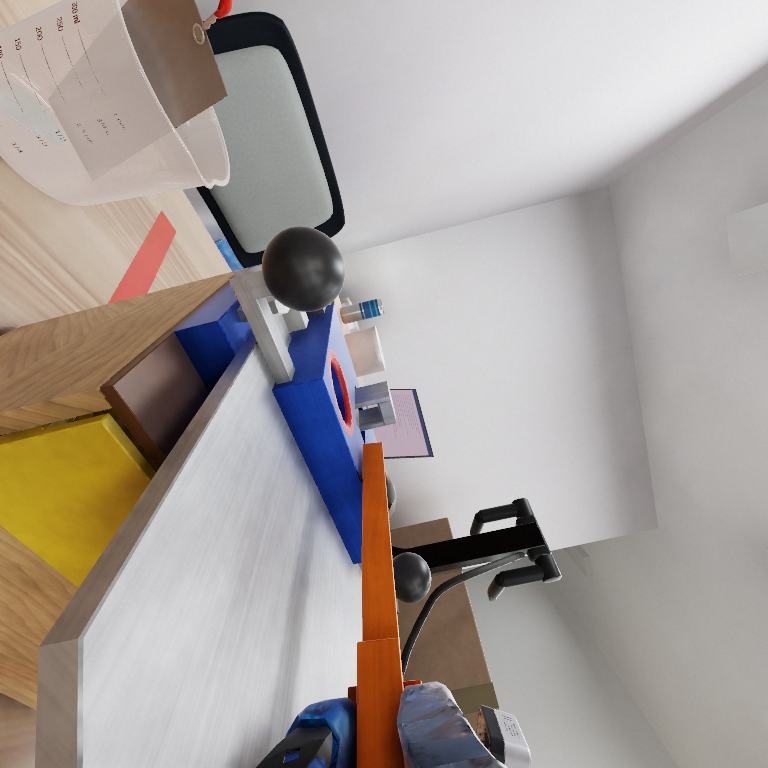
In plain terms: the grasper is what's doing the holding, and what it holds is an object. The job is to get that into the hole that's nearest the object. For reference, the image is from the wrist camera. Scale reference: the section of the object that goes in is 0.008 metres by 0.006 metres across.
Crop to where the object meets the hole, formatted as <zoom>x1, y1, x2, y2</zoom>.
<zoom>310, 350, 450, 490</zoom>
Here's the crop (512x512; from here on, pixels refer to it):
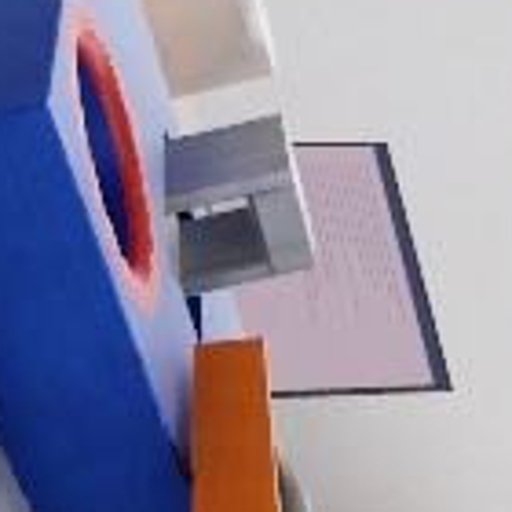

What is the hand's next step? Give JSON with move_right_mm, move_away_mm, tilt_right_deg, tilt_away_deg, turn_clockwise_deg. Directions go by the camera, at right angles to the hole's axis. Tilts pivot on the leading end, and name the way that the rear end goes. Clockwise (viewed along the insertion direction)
{"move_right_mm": -1.2, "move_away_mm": 0.2, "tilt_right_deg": 1, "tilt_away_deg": 0, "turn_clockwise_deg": -9}
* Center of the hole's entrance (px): [212, 239]
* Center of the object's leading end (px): [230, 355]
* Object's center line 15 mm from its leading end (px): [235, 452]
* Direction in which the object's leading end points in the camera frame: [-0.06, -0.50, 0.86]

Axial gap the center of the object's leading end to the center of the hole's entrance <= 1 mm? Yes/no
No
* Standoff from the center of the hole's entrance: 22.7 mm
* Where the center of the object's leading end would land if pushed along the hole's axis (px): [221, 238]
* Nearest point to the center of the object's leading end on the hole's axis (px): [220, 357]
